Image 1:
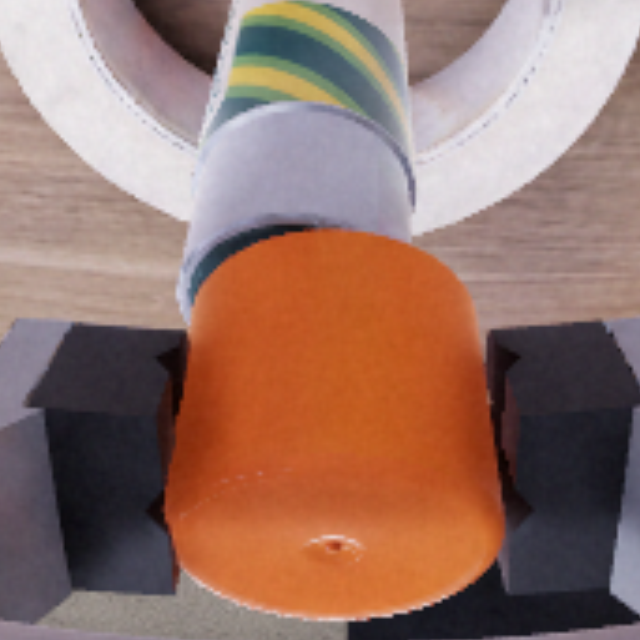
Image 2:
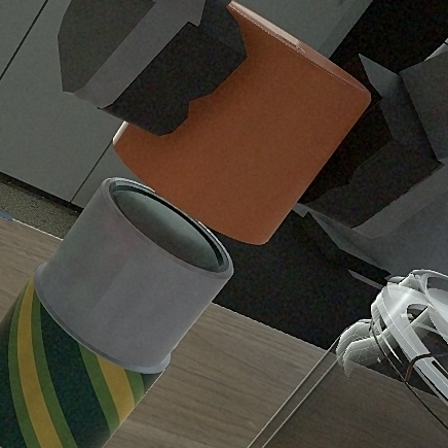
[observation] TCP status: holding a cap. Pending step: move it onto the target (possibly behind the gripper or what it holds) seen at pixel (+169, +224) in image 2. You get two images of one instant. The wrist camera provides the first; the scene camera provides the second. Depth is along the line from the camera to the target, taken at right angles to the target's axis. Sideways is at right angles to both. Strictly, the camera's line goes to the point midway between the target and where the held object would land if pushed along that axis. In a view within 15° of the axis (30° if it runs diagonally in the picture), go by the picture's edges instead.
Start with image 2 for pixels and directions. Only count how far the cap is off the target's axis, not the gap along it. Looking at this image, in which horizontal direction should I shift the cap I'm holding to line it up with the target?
To the right.

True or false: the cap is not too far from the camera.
True

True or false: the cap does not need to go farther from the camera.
False

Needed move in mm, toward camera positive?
-6.0 mm

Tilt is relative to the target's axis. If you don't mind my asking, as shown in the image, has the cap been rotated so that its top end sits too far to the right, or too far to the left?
Its top end sits 1.7° too far to the left.

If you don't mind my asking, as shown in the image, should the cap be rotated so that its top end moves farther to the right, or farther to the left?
Its top end should move 1.7° farther to the right.
